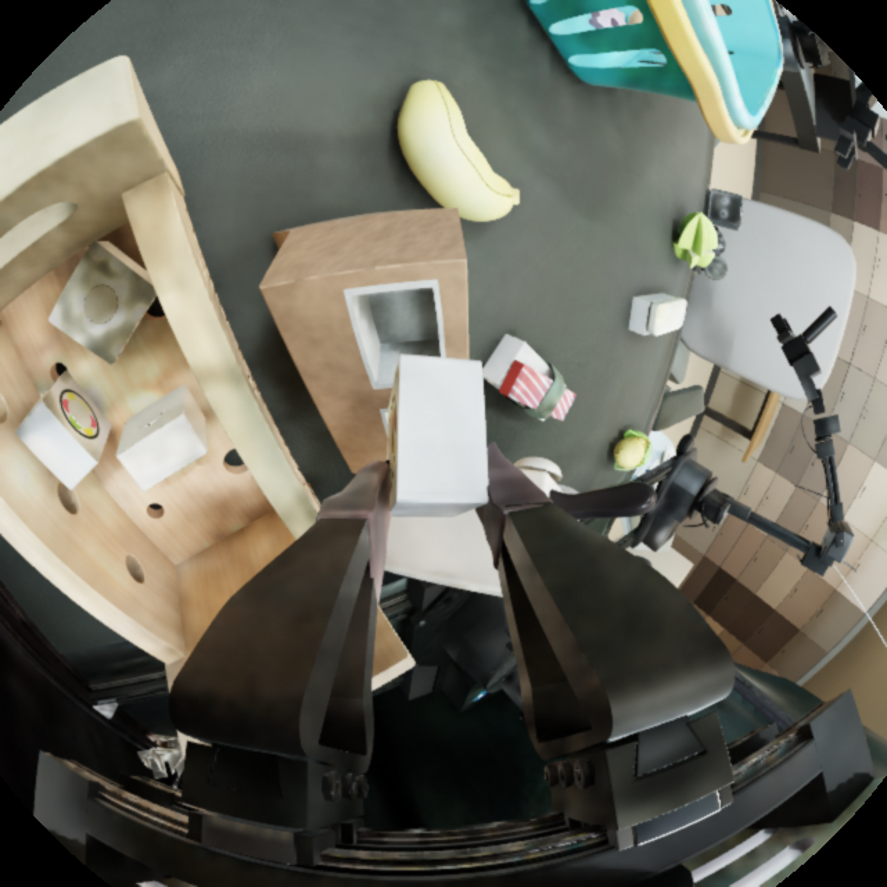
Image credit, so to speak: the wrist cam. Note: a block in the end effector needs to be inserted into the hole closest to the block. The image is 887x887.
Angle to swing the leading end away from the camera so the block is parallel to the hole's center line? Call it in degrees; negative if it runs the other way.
+16
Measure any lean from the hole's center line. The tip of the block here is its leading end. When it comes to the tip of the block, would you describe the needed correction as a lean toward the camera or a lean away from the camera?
Away
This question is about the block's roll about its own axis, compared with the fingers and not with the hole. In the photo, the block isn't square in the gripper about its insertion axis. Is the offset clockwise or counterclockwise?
Clockwise
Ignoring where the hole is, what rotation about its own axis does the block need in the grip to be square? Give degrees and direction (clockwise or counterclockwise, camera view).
10° counterclockwise
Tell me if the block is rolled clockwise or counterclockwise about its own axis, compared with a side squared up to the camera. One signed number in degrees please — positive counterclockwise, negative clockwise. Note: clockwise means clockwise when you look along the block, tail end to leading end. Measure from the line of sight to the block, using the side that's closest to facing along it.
-10
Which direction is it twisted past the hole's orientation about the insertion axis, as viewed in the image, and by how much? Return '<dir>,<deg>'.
clockwise,15
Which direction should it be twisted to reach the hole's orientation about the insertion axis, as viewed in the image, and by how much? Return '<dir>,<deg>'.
counterclockwise,15
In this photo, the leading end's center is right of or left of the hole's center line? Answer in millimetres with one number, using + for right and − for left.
+9.1
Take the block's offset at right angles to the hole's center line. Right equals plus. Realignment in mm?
-9.1 mm
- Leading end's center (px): (429, 385)
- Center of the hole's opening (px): (400, 341)
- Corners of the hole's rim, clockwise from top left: (349, 296), (434, 287), (442, 379), (375, 384)
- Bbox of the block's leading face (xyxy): [388, 351, 481, 409]
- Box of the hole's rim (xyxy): [349, 287, 442, 384]
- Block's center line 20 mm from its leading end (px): (429, 450)
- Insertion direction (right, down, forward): [-0.04, -0.84, 0.53]
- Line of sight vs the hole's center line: 42°
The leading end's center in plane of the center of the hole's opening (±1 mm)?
No
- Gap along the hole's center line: 19.4 mm
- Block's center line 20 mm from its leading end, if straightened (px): (430, 441)
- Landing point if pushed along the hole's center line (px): (428, 341)
